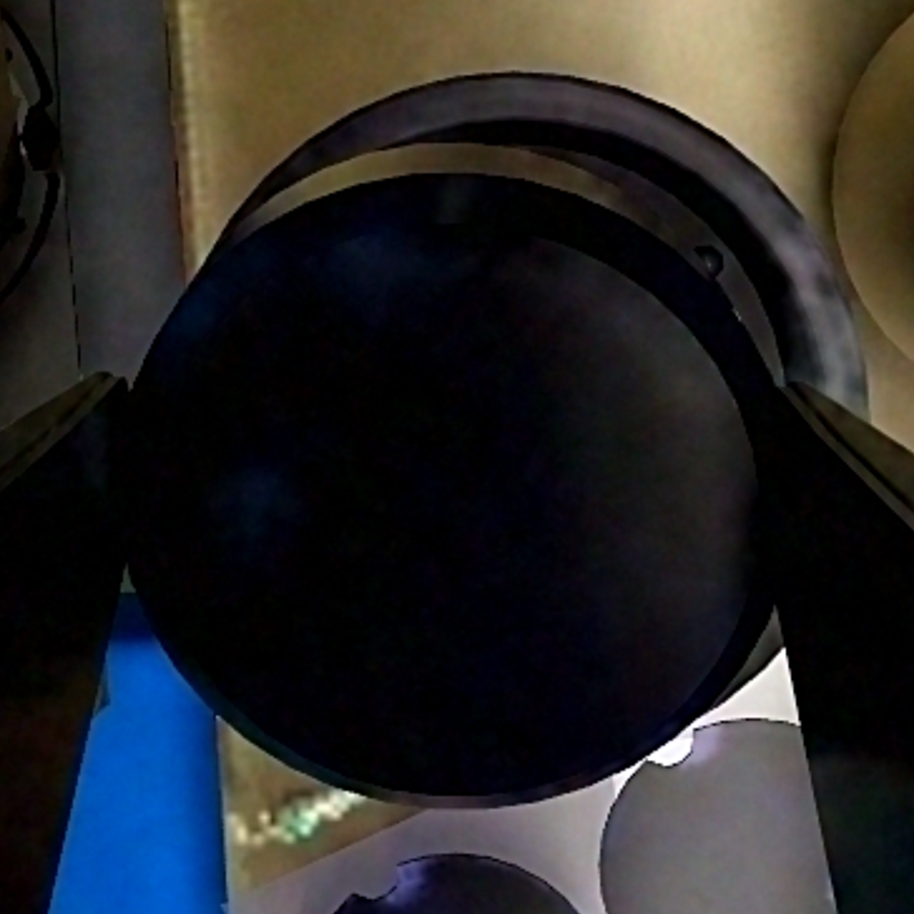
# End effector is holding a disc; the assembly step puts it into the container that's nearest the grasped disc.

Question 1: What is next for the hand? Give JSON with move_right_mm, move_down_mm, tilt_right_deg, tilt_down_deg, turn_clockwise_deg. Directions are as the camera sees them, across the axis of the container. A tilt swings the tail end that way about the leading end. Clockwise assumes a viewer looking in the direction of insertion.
{"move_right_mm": 6.5, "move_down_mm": 0.0, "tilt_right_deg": 1, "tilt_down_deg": -10, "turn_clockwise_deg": 0}

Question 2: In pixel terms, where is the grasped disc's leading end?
[451, 446]

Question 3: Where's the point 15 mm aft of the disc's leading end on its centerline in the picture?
[450, 508]

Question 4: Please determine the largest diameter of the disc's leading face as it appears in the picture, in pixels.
620 px

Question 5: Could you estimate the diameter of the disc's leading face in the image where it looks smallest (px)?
580 px

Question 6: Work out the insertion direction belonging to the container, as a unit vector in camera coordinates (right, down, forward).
[0.06, -0.04, 1.00]

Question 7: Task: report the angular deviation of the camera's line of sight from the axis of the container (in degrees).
10°

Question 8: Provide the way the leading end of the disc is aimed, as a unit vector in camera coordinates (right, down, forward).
[0.07, -0.22, 0.97]

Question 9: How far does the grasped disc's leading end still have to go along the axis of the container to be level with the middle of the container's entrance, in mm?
Hard to tell when looking along the axis: roughly 2 to 20 mm. A side view would settle it.

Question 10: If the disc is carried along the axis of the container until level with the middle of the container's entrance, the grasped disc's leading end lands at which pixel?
[450, 423]
